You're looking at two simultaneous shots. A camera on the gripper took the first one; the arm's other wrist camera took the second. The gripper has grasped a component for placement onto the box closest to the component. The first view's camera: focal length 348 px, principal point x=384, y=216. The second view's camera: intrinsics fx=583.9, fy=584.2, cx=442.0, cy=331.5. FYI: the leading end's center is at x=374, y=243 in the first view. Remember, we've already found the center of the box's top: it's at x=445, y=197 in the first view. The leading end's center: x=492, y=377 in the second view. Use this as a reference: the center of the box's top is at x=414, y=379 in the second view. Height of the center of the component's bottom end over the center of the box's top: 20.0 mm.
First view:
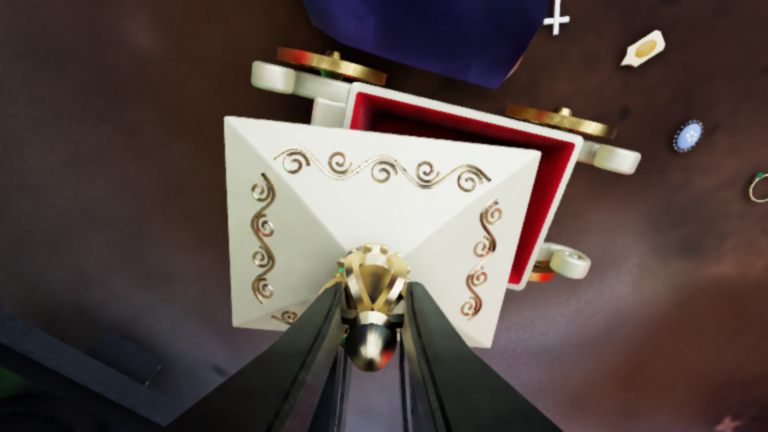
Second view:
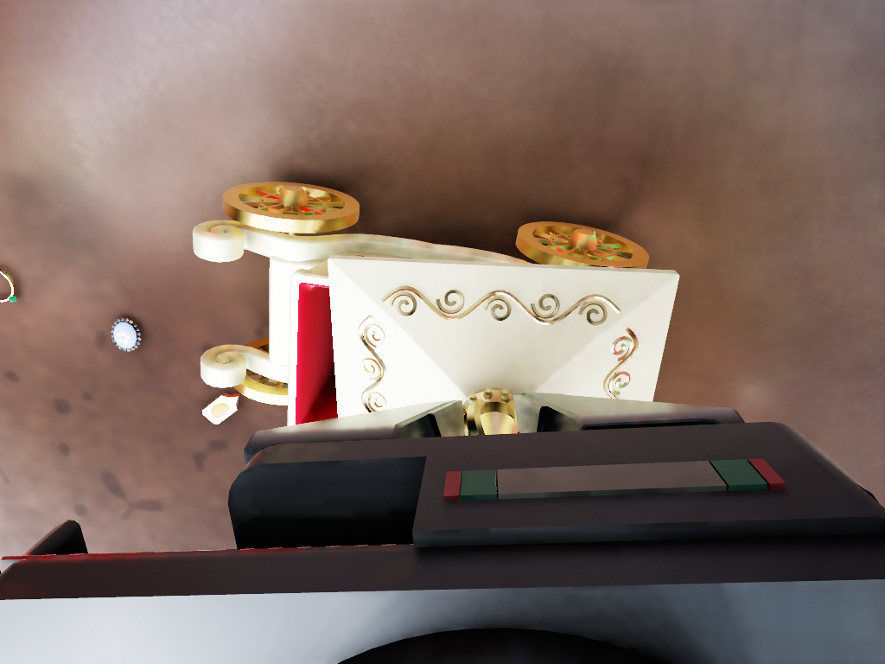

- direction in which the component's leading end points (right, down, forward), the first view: [-0.01, -0.34, 0.94]
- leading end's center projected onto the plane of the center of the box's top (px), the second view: x=491, y=347
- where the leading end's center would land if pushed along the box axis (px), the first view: x=375, y=223
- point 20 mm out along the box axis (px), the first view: x=455, y=213
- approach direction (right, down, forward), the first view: [0.00, -0.33, 0.95]
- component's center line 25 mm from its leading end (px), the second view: x=493, y=424
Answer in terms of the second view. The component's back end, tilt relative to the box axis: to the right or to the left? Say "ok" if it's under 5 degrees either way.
ok
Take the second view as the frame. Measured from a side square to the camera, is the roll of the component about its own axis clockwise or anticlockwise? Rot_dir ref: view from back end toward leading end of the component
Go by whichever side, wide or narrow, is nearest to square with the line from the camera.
clockwise
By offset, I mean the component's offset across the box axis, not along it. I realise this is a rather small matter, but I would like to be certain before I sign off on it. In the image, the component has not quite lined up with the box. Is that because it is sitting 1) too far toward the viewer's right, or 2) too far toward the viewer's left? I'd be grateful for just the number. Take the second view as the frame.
1
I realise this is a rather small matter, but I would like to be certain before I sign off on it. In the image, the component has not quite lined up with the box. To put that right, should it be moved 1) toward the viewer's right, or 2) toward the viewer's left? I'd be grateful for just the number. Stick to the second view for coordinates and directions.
2
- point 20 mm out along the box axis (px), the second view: x=408, y=411
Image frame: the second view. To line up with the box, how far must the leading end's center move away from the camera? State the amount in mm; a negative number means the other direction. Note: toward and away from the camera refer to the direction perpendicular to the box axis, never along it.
+14.8
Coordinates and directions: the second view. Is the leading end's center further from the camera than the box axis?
no
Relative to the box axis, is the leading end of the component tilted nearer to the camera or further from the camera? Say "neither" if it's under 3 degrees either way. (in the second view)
neither
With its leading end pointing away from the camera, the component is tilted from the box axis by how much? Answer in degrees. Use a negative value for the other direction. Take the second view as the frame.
+1
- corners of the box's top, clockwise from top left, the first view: x=351, y=78, x=587, y=137, x=522, y=293, x=318, y=250
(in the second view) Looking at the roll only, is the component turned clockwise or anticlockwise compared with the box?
anticlockwise
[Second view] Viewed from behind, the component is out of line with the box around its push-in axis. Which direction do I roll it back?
Clockwise
